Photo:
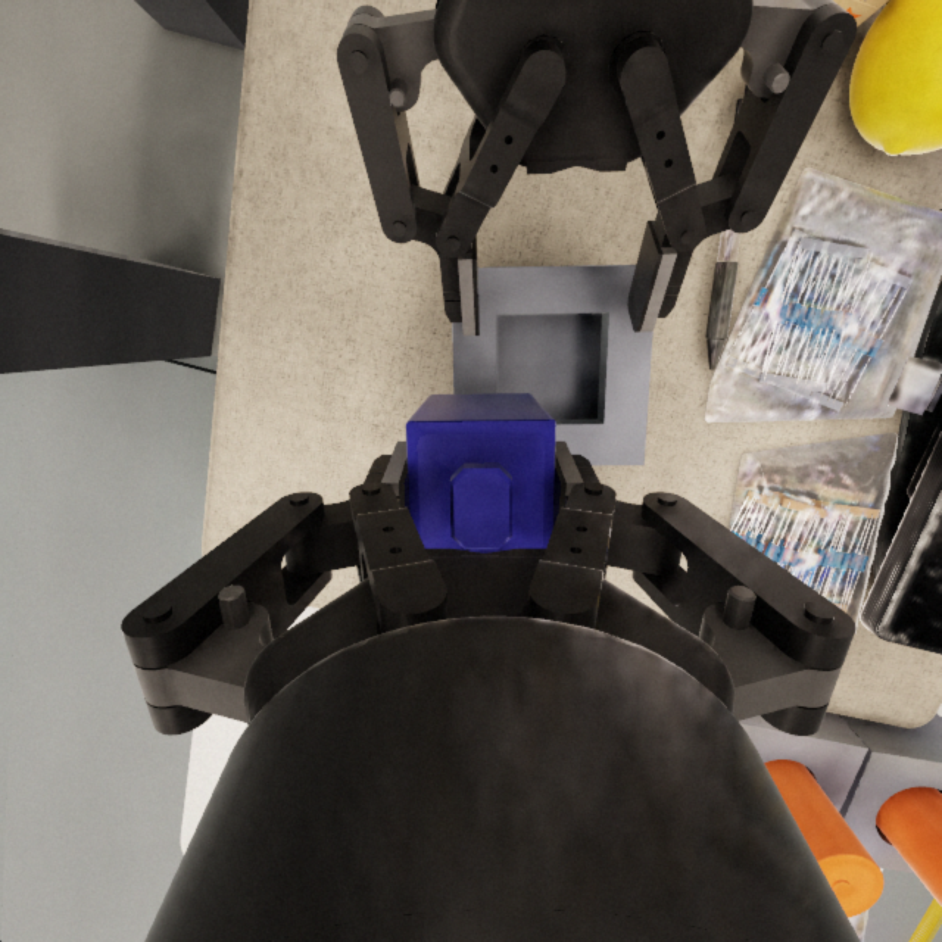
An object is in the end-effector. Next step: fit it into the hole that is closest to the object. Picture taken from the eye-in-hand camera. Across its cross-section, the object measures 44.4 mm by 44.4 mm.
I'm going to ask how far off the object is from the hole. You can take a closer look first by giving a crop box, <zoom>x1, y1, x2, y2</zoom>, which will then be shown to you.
<zoom>270, 230, 690, 650</zoom>
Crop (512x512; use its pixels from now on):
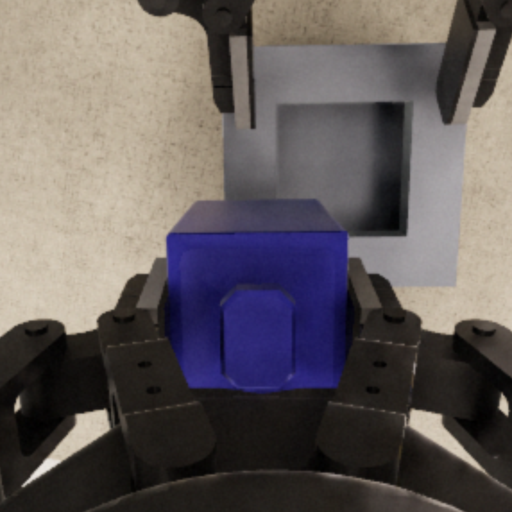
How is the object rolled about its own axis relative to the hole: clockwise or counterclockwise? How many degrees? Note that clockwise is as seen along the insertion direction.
0°
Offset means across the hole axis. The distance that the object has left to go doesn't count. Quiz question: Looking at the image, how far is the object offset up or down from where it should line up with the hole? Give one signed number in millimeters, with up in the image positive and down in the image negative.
-31.2 mm
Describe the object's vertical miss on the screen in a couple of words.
Too far down
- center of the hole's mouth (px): (343, 171)
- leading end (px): (256, 260)
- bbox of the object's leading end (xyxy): [193, 198, 319, 320]
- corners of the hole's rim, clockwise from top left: (275, 102), (413, 100), (407, 237), (276, 238)
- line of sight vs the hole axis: 8°
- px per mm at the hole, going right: 2.7
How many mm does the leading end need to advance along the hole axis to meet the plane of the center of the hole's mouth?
Can't tell exactly from nearly end-on: probably 8 to 34 mm. A look from the side would help.
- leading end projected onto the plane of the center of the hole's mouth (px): (257, 254)
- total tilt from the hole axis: 1°
